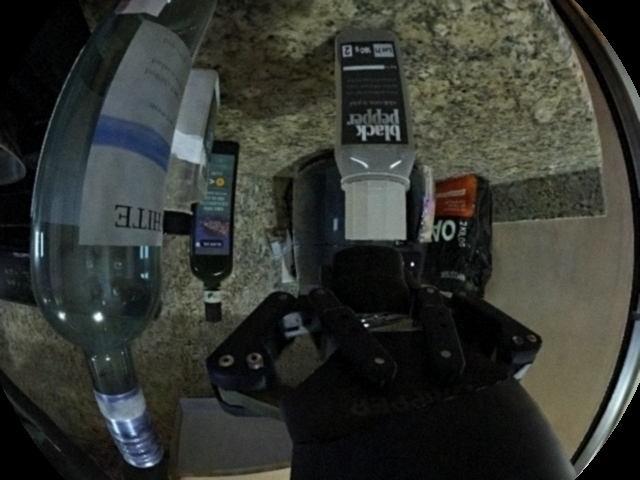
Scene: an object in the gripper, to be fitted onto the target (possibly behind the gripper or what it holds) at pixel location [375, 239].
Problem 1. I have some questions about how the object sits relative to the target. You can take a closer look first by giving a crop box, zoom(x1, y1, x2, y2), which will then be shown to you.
zoom(290, 220, 440, 370)
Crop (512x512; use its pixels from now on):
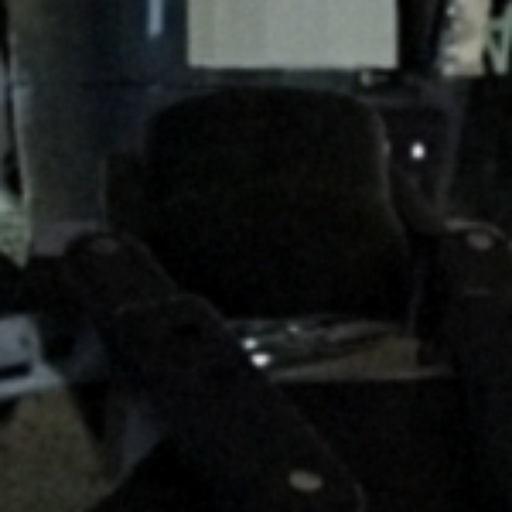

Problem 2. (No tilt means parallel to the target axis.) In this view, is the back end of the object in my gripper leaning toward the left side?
No

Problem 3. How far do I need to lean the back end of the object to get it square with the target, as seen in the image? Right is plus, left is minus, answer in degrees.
-4.5°

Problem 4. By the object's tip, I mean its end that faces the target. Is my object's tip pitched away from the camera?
Yes.

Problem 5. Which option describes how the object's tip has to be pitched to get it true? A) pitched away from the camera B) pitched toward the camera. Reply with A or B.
B

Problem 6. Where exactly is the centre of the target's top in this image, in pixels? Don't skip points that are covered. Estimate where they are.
[291, 65]

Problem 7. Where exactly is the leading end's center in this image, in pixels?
[262, 134]

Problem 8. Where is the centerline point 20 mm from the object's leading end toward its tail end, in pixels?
[267, 236]

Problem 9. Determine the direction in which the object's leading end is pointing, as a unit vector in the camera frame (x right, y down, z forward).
[0.02, -0.90, 0.44]

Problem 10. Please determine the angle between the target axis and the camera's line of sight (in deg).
88.2

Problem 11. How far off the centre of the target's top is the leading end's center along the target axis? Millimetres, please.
13.4 mm

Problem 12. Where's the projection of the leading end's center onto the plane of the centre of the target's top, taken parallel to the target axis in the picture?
[263, 64]
